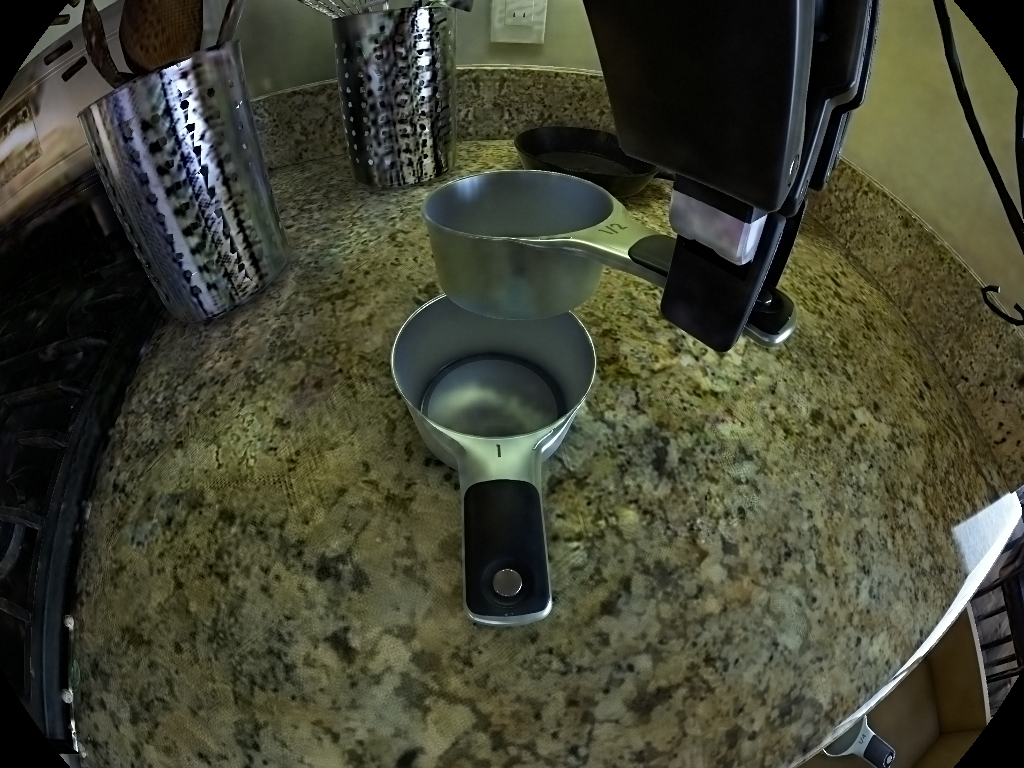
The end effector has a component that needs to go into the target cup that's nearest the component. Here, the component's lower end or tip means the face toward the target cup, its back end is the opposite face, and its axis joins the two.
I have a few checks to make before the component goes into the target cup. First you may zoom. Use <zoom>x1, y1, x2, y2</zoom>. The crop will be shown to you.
<zoom>280, 120, 680, 520</zoom>
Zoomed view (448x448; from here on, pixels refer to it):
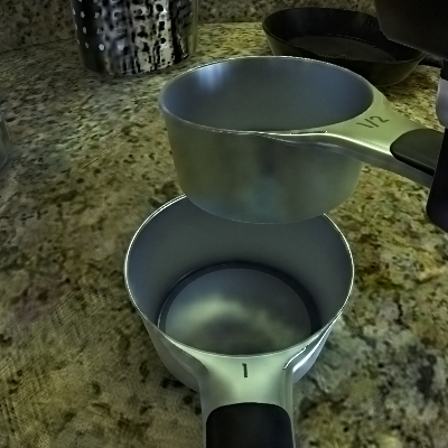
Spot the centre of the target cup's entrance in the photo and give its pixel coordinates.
[239, 255]
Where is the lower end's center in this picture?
[268, 172]
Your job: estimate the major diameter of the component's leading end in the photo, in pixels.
178 px
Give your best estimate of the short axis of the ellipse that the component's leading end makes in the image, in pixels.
94 px
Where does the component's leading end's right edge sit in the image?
[356, 173]
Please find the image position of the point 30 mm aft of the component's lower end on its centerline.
[267, 97]
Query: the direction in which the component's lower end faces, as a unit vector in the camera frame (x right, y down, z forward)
[0.02, 0.68, 0.73]
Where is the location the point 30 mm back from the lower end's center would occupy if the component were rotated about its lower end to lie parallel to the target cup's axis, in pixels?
[273, 100]
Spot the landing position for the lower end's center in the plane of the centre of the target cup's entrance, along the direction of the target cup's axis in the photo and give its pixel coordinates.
[264, 217]
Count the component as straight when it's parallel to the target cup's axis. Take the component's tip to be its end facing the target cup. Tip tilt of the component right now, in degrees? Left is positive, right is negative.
-4°
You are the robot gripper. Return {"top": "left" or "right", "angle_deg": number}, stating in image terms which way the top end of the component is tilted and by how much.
{"top": "left", "angle_deg": 4}
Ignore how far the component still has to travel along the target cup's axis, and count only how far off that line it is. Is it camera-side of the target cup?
No.
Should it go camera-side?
Yes.
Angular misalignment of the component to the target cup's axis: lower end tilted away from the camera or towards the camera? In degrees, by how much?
towards, 5°
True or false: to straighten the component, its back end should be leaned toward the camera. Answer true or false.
true
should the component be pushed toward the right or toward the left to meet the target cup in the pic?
toward the left
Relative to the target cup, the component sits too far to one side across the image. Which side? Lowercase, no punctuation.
right
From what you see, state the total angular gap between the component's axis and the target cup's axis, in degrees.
6°
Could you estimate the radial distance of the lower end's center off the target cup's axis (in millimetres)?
24 mm
